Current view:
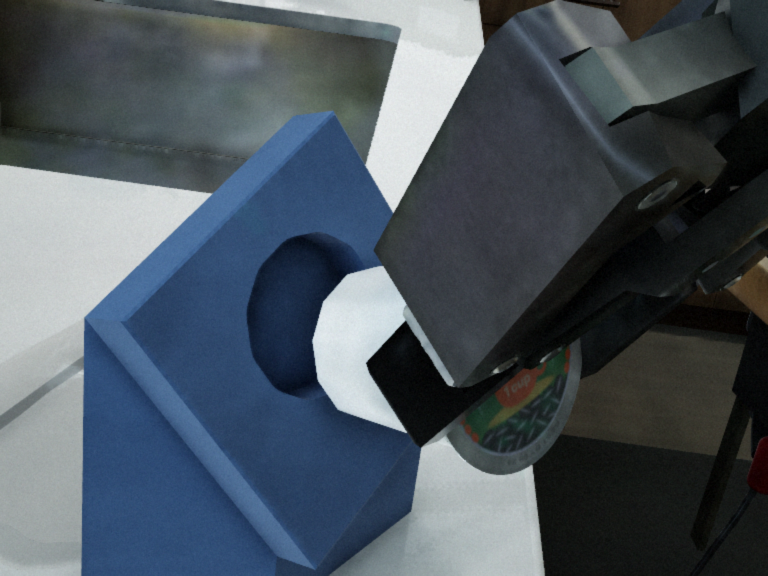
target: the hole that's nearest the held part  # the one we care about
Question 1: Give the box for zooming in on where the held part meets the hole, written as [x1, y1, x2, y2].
[120, 90, 520, 490]
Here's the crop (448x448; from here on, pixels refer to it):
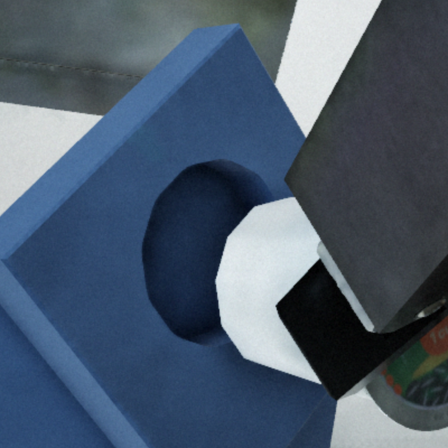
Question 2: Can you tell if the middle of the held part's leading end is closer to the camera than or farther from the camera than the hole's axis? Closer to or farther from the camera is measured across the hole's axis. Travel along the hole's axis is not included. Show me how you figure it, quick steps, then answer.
Leading end at x=278, y=283, hole at x=218, y=253
Gap along the axis ≈ 2.6 mm
Pushed straight in, it lands at x=270, y=282
Its miss has a component of 54.7 px farther from the camera
Scale that way ≈ 3.49 px/mm
Offset = 54.7 / 3.49 = 15.7 mm
So: farther
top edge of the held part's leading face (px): x=286, y=198
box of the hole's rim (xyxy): [141, 159, 287, 347]
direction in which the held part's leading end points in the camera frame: [-0.69, -0.03, 0.72]
